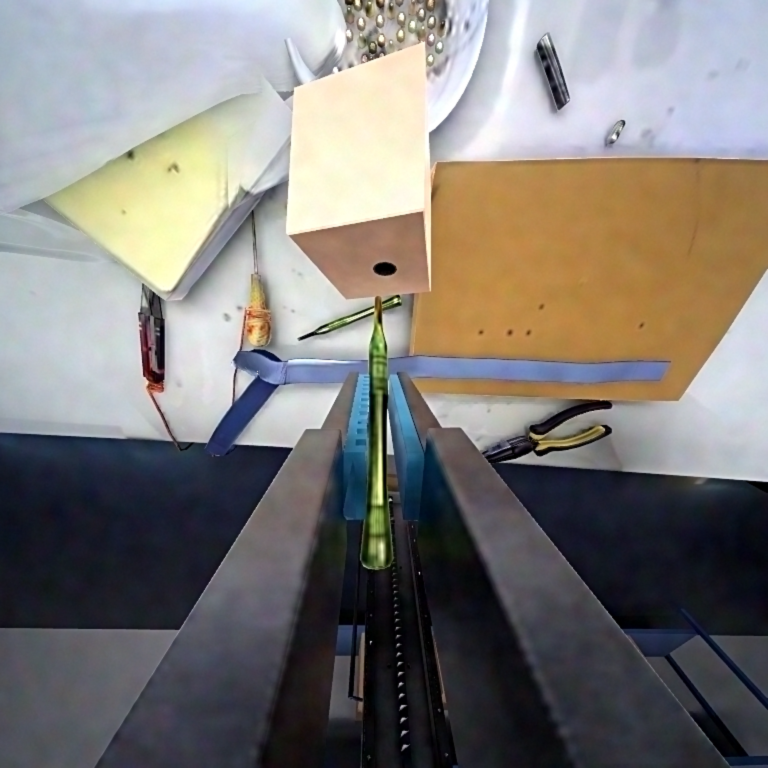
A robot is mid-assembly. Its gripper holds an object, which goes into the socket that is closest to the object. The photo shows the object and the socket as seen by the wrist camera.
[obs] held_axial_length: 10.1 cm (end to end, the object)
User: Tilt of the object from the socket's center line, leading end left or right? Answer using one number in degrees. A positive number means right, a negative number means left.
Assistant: -1
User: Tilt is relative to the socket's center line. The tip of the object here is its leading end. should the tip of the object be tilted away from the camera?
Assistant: no
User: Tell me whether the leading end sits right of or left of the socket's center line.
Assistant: left
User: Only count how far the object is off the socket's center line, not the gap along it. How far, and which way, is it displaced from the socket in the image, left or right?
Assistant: 3 mm left
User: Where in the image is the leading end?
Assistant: (378, 298)
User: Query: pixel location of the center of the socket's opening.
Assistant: (384, 269)
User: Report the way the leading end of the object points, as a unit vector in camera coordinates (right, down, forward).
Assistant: [0.00, -0.95, 0.33]
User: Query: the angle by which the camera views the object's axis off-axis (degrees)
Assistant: 50 degrees
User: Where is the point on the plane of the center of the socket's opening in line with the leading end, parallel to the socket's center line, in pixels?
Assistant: (378, 268)
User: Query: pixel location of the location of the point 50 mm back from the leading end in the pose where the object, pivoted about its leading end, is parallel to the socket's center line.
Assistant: (375, 407)
